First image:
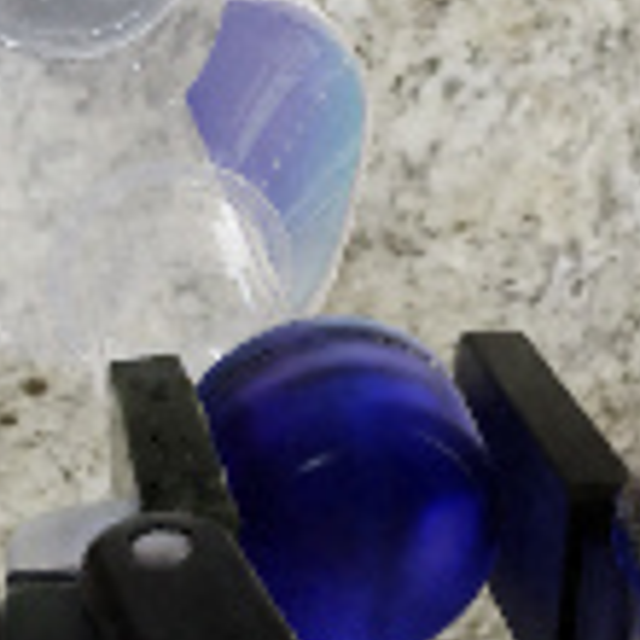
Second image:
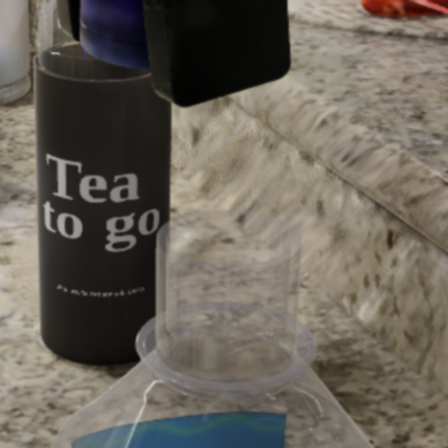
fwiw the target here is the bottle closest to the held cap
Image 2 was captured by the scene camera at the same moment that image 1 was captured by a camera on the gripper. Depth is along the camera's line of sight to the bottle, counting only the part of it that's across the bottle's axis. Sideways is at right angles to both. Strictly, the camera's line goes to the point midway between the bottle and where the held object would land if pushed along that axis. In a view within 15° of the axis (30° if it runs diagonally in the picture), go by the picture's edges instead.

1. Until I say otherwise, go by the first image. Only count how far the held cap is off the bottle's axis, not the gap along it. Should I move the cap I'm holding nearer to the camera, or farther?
I should move it farther.
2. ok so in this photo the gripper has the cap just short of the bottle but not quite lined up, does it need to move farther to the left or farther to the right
farther to the left
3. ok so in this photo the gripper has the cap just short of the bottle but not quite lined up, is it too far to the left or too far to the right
too far to the right
